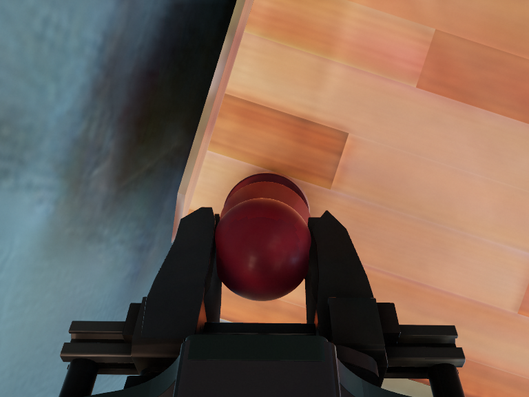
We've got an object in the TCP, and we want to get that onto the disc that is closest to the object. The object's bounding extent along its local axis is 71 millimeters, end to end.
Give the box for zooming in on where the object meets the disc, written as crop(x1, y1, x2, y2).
crop(160, 150, 310, 300)
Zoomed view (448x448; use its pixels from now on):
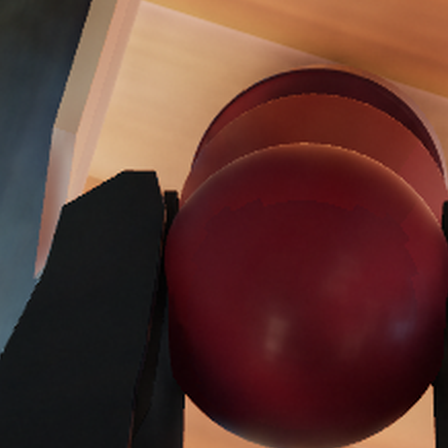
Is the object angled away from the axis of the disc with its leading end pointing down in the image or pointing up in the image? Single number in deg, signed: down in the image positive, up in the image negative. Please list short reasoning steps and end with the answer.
Leading end at (314, 233)
50 mm back along its center line: (307, 288)
If it were straight, that would be at (310, 298)
The difference has a component of 9.0 px up in the image
At about 9.45 px/mm, that's 9.0 / 9.45 = 1.0 mm
Its back end leans asin(1.0 / 50) = 1° that way, so its leading end points down in the image
Final answer: 1
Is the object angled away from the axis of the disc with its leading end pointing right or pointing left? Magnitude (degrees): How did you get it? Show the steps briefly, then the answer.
Leading end at (314, 233)
50 mm back along its center line: (307, 288)
If it were straight, that would be at (310, 298)
The difference has a component of 2.6 px left
At about 9.51 px/mm, that's 2.6 / 9.51 = 0.3 mm
Its back end leans asin(0.3 / 50) = 0° that way
Final answer: 0°
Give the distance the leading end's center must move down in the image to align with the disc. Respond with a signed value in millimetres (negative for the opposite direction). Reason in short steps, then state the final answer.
Leading end at (314, 233), disc at (316, 198)
Gap along the axis ≈ 20.1 mm
Pushed straight on, it lands at (316, 216)
Its miss has a component of 17.1 px down in the image
Scale that way ≈ 6.47 px/mm
Offset = 17.1 / 6.47 = 2.6 mm
Final answer: -2.6
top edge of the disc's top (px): (316, 67)
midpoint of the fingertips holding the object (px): (309, 242)
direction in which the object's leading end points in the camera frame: [0.02, -0.05, 1.00]
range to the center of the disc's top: 22.0 cm
